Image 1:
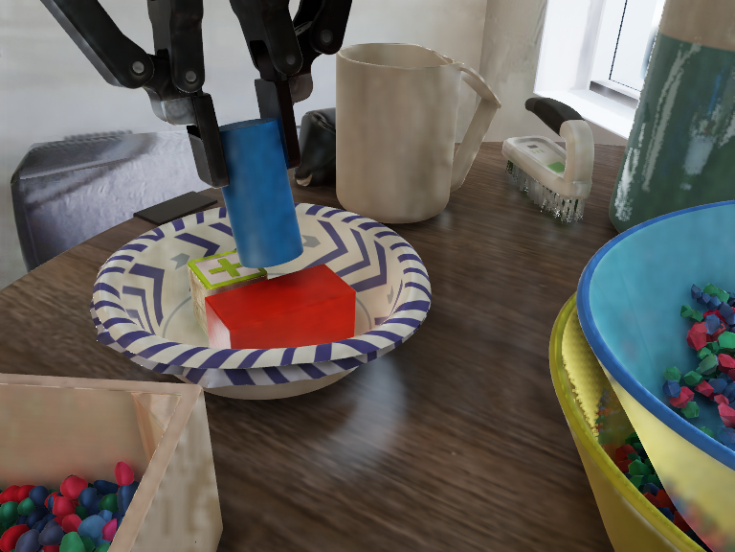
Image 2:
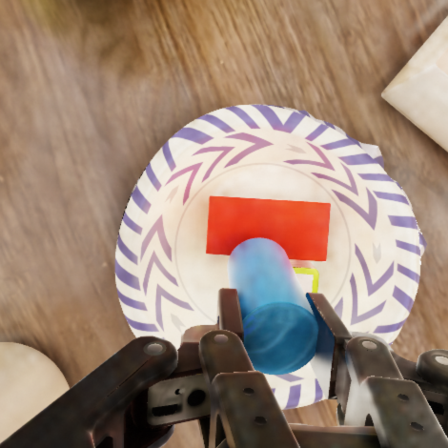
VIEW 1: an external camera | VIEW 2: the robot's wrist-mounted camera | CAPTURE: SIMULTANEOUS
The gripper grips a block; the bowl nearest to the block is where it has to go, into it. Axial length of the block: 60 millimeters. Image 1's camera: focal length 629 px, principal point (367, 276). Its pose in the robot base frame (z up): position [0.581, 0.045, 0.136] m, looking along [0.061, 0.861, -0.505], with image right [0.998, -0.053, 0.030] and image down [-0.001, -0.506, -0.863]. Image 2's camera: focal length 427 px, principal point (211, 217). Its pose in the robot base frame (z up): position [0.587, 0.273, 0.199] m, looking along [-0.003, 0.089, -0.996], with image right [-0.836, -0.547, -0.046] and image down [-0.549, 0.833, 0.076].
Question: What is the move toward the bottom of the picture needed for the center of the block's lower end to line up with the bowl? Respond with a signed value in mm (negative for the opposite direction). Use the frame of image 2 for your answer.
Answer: -0.4
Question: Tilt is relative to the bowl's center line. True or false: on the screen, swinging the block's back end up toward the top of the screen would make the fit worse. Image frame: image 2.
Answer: False
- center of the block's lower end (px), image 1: (272, 256)
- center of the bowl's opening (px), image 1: (267, 267)
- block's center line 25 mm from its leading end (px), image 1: (260, 203)
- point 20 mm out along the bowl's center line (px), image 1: (265, 228)
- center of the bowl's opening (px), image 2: (263, 263)
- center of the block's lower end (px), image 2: (258, 266)
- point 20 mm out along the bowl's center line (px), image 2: (266, 271)
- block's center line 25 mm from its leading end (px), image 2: (264, 291)
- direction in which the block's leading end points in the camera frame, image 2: [-0.01, -0.31, 0.95]
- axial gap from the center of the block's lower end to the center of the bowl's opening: 4.7 mm
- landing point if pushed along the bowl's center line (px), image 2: (257, 264)
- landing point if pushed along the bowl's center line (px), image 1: (272, 265)
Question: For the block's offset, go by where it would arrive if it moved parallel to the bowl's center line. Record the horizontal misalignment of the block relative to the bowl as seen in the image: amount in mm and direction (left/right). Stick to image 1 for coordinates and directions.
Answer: 2.3 mm right
